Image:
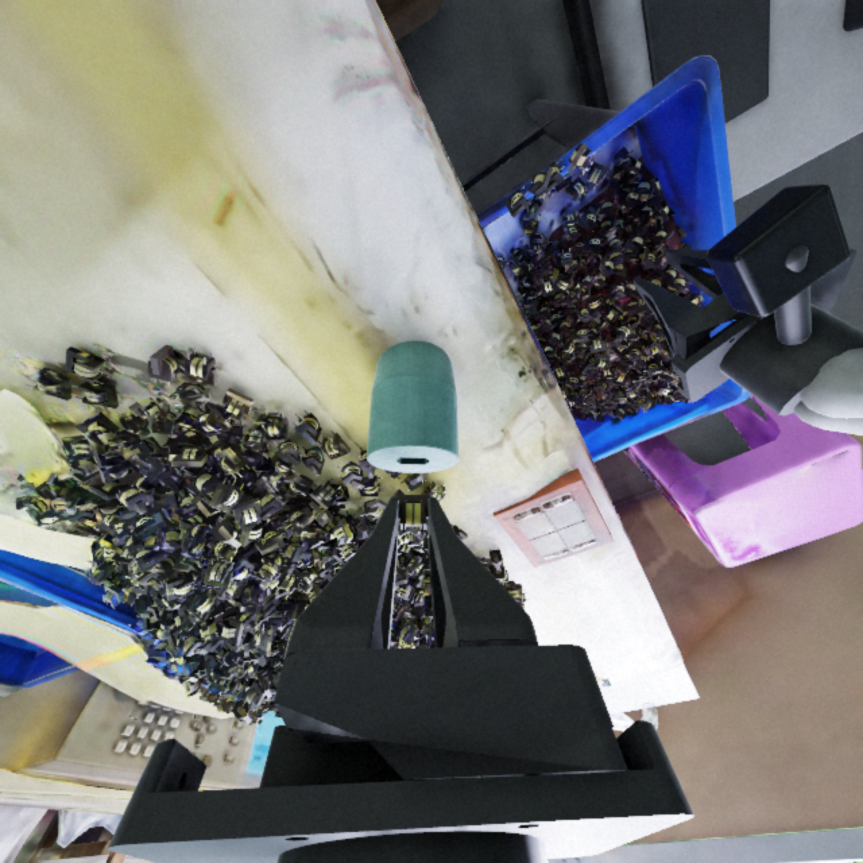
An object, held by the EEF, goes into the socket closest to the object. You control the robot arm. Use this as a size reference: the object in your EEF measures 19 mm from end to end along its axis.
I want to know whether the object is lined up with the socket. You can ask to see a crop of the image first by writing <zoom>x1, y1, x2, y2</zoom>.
<zoom>350, 400, 490, 540</zoom>
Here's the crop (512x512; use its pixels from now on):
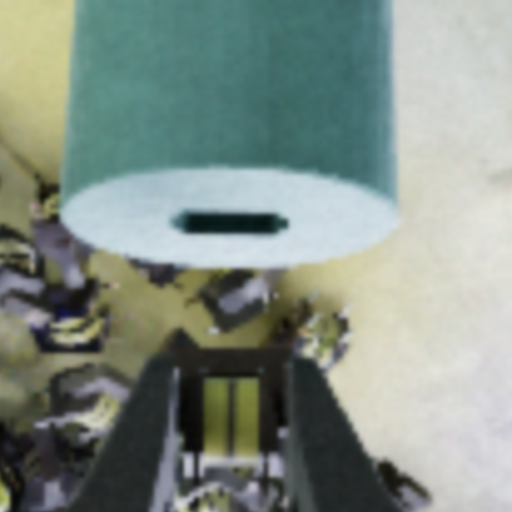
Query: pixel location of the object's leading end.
[232, 352]
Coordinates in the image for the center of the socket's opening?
[229, 223]
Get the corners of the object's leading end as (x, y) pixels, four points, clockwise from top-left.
[172, 347], [292, 348], [291, 357], [172, 356]
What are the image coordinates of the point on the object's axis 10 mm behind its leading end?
[231, 430]
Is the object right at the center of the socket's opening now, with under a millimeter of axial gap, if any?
no
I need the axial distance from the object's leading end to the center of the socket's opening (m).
0.018
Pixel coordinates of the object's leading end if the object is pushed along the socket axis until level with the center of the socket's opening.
[235, 219]
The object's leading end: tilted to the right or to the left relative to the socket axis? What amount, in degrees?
0°
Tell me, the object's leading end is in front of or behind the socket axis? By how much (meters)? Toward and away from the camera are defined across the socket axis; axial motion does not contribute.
Hard to tell from this view: probably between 0.004 m in front and 0.006 m behind. I'd look again from closer, or from another side.
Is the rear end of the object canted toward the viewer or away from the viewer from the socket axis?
toward
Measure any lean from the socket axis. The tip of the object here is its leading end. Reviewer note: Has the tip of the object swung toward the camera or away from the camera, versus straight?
The tip has swung 8° away from the camera.
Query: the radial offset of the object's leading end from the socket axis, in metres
0.002
